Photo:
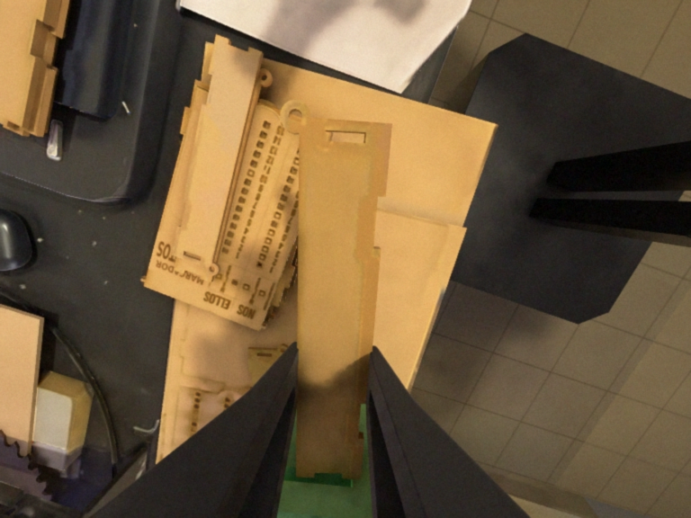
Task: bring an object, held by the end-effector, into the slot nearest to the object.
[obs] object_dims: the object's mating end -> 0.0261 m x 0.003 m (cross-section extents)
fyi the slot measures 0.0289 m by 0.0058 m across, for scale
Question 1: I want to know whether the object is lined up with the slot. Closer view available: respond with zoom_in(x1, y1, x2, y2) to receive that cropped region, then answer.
zoom_in(190, 208, 500, 518)
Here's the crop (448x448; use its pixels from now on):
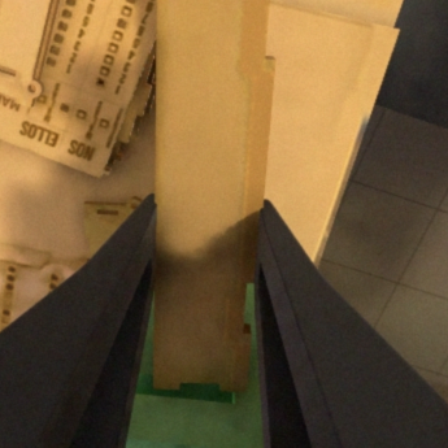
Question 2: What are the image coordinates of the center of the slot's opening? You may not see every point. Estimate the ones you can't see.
[183, 387]
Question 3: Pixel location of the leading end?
[199, 385]
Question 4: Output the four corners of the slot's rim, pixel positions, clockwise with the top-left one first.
[135, 372], [235, 382], [234, 403], [129, 393]
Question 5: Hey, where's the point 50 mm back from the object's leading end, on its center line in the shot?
[207, 229]
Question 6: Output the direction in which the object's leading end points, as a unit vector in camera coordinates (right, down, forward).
[-0.05, 0.97, 0.25]
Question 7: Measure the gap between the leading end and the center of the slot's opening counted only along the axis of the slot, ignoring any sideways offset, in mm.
1.5 mm
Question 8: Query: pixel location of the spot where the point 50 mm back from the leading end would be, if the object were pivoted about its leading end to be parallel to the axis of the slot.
[208, 227]
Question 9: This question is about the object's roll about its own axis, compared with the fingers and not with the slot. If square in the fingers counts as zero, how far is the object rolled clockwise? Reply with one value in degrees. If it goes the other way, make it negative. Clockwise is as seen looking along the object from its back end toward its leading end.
-0.2
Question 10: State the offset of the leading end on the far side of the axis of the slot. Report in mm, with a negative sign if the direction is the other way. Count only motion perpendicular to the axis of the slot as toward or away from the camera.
-0.3
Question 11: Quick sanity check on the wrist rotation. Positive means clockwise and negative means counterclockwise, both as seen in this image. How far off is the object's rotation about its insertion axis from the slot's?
-3.3°
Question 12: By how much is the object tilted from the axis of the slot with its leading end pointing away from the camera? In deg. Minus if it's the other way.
1.1
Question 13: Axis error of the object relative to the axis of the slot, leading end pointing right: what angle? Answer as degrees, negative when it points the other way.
0.3
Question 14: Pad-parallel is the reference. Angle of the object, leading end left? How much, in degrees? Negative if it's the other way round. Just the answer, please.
-0.1
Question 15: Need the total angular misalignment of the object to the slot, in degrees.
1.1 deg
